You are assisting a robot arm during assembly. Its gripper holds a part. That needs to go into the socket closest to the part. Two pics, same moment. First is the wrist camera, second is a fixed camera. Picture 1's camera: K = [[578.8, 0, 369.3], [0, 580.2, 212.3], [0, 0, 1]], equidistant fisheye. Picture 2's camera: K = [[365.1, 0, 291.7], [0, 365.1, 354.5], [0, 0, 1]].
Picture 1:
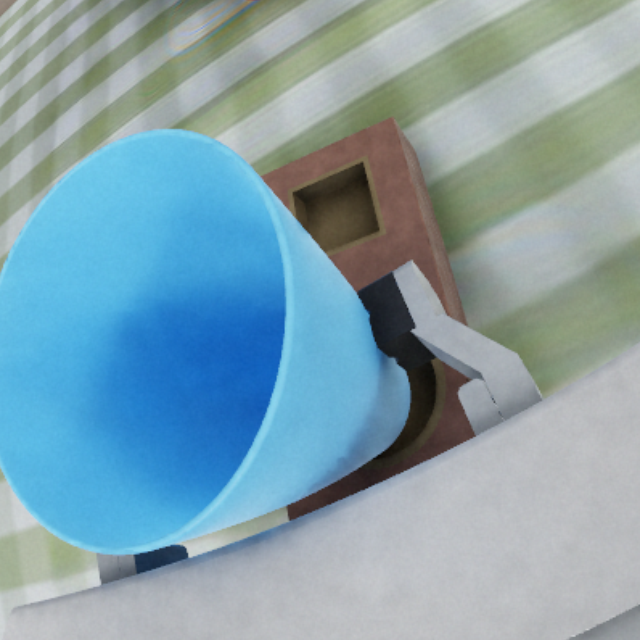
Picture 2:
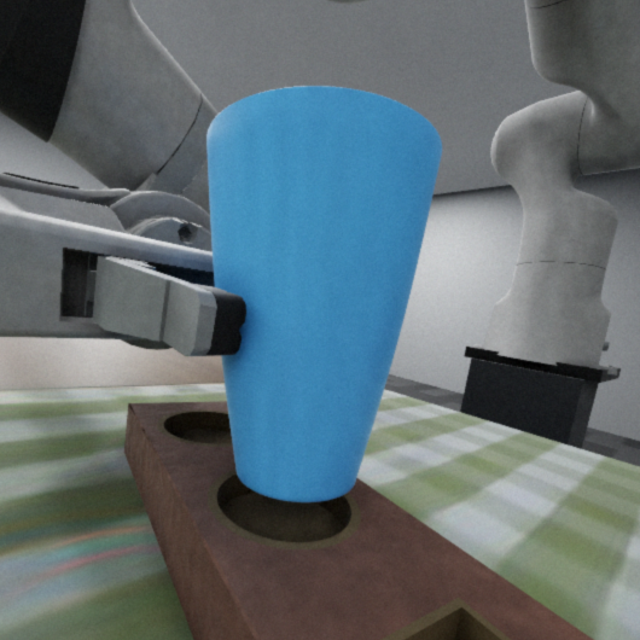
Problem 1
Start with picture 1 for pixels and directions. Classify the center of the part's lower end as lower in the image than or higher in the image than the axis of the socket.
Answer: lower
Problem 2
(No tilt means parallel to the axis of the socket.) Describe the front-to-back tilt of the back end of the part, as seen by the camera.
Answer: Leaning toward the camera
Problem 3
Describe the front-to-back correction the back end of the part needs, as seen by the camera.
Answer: Leaning away from the camera
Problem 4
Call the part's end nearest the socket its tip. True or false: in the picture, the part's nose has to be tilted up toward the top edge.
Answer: False
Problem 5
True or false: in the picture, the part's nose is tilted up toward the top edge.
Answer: True
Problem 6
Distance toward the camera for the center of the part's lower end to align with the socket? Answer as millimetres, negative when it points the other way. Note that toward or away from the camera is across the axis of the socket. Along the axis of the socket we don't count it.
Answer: 3
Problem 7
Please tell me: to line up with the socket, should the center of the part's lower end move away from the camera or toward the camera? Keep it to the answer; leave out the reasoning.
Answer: toward
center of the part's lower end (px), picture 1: (349, 398)
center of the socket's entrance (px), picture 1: (369, 391)
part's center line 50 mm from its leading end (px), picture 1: (273, 379)
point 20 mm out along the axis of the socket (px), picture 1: (344, 380)
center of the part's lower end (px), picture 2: (295, 475)
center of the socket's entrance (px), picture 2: (284, 498)
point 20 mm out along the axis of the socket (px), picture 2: (292, 444)
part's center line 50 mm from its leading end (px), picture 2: (306, 338)
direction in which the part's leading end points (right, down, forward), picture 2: [-0.08, 0.99, 0.08]
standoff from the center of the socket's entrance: 7 mm
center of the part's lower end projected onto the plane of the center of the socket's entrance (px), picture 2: (292, 493)
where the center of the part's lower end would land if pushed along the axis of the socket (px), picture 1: (358, 401)
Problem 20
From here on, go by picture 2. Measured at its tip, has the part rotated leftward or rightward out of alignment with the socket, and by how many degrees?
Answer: Rightward, 4°
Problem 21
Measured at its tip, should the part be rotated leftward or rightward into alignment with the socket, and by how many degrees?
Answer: Leftward, 4°
